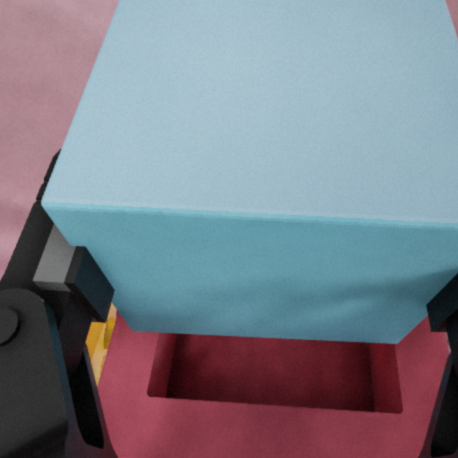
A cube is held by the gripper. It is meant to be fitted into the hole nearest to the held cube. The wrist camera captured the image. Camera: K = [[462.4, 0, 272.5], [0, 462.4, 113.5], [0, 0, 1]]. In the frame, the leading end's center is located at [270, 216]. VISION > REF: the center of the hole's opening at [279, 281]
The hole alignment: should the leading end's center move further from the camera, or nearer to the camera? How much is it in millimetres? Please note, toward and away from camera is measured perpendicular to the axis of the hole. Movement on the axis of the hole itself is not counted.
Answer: Nearer, 7.9 mm
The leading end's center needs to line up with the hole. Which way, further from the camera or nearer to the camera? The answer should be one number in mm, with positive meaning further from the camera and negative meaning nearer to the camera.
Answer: -7.9
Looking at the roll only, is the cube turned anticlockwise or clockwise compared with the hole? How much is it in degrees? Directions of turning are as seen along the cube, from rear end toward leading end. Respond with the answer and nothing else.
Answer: Anticlockwise, 1 degree
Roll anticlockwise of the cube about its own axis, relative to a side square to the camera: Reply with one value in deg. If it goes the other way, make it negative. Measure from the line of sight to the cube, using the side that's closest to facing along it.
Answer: 3
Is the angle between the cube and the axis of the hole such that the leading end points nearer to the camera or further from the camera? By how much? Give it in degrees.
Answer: Further, 5 degrees
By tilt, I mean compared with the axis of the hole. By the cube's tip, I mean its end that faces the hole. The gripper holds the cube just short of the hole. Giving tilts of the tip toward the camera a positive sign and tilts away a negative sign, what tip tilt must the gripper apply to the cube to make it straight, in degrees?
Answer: +5°
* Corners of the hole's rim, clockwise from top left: [190, 185], [376, 198], [403, 414], [145, 396]
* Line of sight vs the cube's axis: 26 degrees
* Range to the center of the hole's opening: 16.7 cm
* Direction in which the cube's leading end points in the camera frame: [-0.05, 0.63, 0.78]
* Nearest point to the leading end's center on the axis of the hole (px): [285, 242]
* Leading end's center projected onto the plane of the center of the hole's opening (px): [266, 258]
